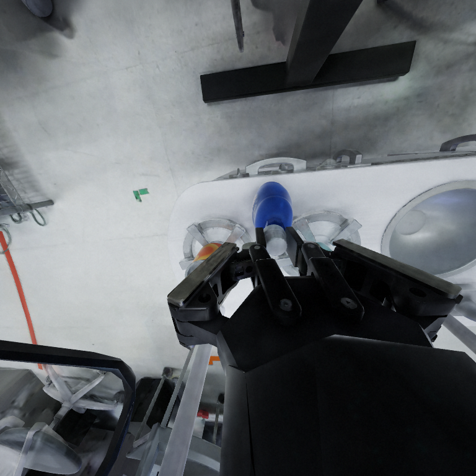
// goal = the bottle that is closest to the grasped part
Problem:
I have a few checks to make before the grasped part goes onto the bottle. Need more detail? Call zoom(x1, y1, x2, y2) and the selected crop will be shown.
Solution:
zoom(240, 200, 340, 300)
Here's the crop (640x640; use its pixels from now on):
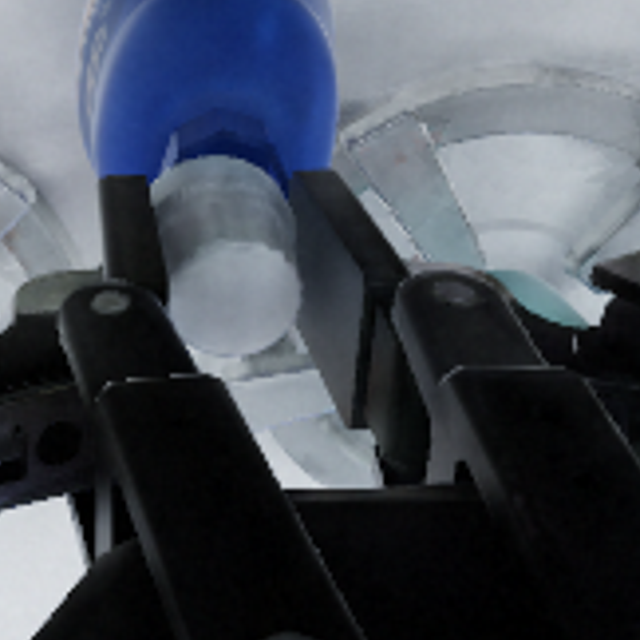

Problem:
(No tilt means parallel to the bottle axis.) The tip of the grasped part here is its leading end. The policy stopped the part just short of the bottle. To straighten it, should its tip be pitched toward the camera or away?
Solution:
Its tip should be pitched away from the camera.

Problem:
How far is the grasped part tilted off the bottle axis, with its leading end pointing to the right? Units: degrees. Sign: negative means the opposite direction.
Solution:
-4

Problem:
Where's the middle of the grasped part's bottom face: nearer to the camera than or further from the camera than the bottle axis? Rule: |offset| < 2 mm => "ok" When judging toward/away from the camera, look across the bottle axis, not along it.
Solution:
Further

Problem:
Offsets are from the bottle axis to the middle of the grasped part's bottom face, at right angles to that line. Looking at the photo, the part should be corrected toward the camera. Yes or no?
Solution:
Yes
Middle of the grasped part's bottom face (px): [209, 228]
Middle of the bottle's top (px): [225, 188]
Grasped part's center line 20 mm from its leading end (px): [230, 289]
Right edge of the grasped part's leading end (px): [288, 210]
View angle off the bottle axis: 22 deg
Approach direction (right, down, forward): [0.11, -0.41, 0.91]
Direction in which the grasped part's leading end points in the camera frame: [0.03, -0.44, 0.90]
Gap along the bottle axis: 3.0 mm
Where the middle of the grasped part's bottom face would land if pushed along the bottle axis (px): [208, 220]
